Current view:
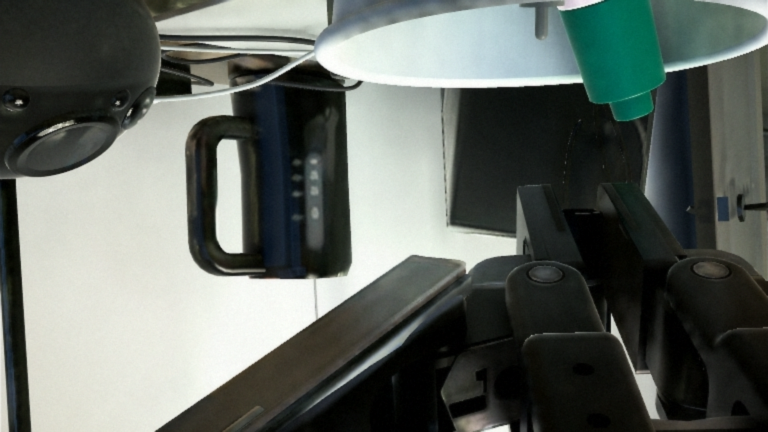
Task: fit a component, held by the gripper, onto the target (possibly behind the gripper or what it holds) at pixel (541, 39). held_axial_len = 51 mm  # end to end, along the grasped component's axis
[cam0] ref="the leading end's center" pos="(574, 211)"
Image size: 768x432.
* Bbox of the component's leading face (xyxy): [543, 208, 605, 214]
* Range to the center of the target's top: 17.0 cm
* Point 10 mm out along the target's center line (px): (544, 89)
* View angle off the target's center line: 79°
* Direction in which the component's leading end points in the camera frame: [-0.04, -0.99, -0.09]
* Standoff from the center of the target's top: 34.9 mm
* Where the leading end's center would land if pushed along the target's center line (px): (566, 37)
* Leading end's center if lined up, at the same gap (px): (549, 212)
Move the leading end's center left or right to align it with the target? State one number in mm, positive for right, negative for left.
-4.8
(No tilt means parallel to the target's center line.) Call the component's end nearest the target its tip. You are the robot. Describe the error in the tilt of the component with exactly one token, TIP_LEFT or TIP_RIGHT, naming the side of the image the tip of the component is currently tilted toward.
TIP_RIGHT
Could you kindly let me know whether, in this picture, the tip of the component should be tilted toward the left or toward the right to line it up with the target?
The tip should be tilted toward the left.
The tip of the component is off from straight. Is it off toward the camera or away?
toward
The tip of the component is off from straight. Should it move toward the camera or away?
away
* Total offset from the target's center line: 4.8 mm
